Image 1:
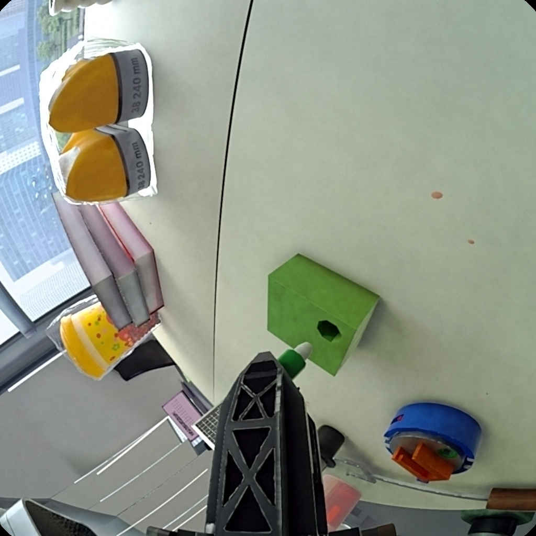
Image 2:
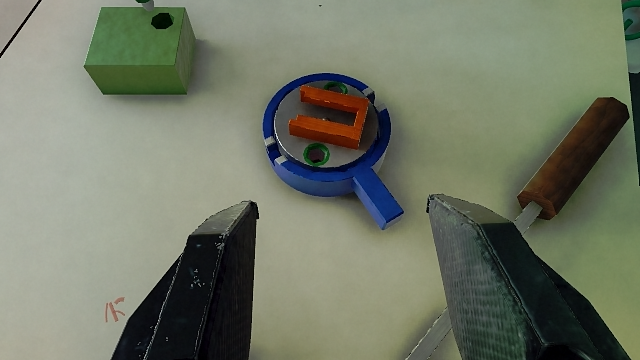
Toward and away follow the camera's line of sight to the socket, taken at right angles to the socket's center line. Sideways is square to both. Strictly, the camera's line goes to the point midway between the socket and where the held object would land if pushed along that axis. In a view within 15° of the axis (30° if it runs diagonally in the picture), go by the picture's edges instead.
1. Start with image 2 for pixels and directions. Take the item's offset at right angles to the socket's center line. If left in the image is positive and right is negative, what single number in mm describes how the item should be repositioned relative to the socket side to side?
-4 mm
